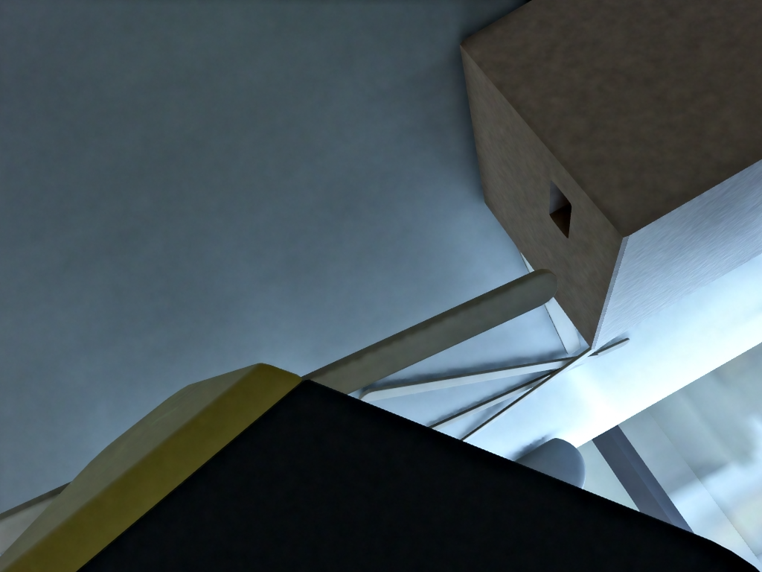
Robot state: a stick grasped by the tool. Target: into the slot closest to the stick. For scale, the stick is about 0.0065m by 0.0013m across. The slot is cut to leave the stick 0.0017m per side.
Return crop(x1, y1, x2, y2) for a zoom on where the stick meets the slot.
crop(360, 90, 630, 360)
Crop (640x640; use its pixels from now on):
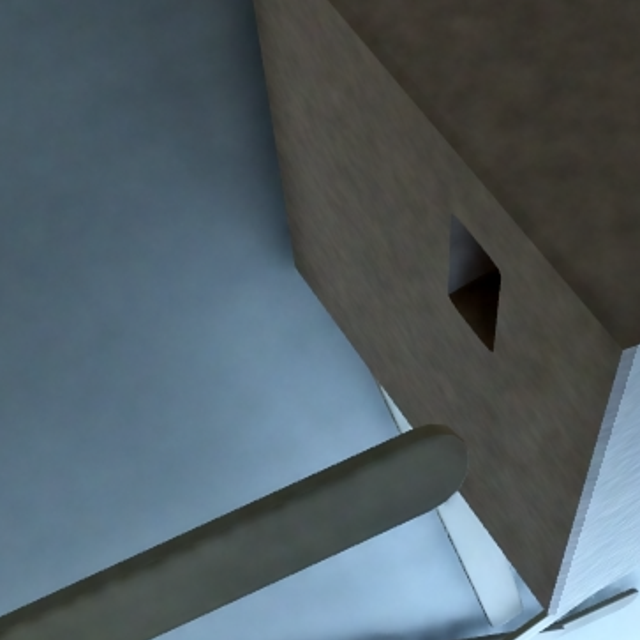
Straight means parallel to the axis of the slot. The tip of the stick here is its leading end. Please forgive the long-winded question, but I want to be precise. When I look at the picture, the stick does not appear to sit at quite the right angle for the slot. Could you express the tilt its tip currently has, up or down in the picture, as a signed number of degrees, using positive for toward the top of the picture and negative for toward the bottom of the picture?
-5°
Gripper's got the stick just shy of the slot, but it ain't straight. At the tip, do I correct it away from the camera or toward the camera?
Toward
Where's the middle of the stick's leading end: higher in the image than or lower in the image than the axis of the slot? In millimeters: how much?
8 mm lower
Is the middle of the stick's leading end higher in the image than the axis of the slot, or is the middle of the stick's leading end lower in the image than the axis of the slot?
lower
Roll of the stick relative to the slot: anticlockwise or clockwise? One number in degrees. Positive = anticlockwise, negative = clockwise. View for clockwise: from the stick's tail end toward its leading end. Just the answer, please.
+22
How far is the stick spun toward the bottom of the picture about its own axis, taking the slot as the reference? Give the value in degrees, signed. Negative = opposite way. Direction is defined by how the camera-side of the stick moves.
-22
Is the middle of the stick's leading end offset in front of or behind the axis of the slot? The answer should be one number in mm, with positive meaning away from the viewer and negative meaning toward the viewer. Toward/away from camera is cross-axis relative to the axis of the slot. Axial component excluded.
+8
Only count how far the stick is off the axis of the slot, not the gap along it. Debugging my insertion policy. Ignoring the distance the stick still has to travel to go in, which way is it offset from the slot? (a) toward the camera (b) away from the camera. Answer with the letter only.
b
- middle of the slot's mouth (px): [473, 285]
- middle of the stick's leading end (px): [465, 450]
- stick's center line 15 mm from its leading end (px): [247, 550]
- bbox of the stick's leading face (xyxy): [456, 412, 474, 488]
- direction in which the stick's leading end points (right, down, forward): [0.91, -0.41, 0.06]
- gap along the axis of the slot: 3 mm
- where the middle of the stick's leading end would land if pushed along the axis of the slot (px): [510, 424]
